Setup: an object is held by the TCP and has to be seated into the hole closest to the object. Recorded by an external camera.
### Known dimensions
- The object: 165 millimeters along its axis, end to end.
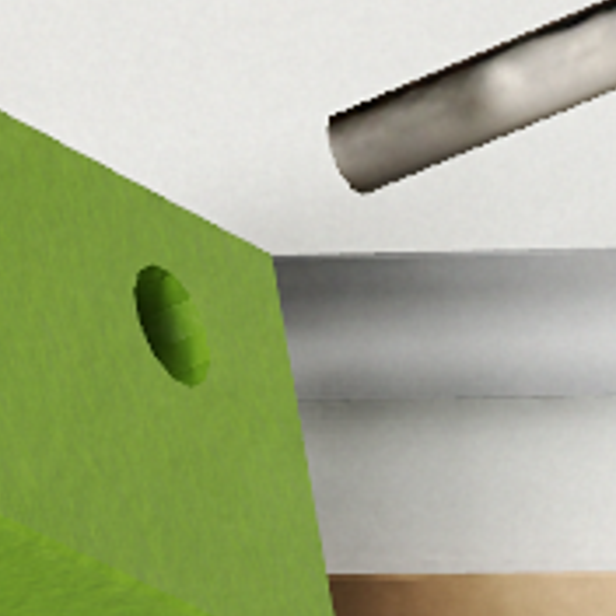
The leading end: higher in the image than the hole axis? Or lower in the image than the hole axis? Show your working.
Leading end at [350, 154], hole at [172, 325]
Gap along the axis ≈ 21.1 mm
Pushed straight in, it lands at [131, 253]
Its miss has a component of 82.7 px up in the image
Scale that way ≈ 12.64 px/mm
Offset = 82.7 / 12.64 = 6.5 mm
Answer: higher

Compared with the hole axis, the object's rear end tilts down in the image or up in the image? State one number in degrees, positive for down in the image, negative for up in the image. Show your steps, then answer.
Leading end at [350, 154]
20 mm back along its center line: [568, 62]
If it were straight, that would be at [563, 57]
The difference has a component of 6.2 px down in the image
At about 13.0 px/mm, that's 6.2 / 13.0 = 0.5 mm
Its rear end leans asin(0.5 / 20) = 1° that way, so its leading end points up in the image
Answer: 1

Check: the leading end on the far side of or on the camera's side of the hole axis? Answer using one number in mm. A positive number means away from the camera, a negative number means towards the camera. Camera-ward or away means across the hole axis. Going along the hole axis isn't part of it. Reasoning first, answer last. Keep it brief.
Leading end at [350, 154], hole at [172, 325]
Gap along the axis ≈ 21.1 mm
Pushed straight in, it lands at [131, 253]
Its miss has a component of 7.5 px towards the camera
Scale that way ≈ 5.79 px/mm
Offset = 7.5 / 5.79 = 1.3 mm
Answer: -1.3
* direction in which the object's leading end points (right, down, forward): [-0.81, 0.37, 0.45]
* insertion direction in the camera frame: [-0.79, 0.38, 0.47]
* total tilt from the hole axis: 2°
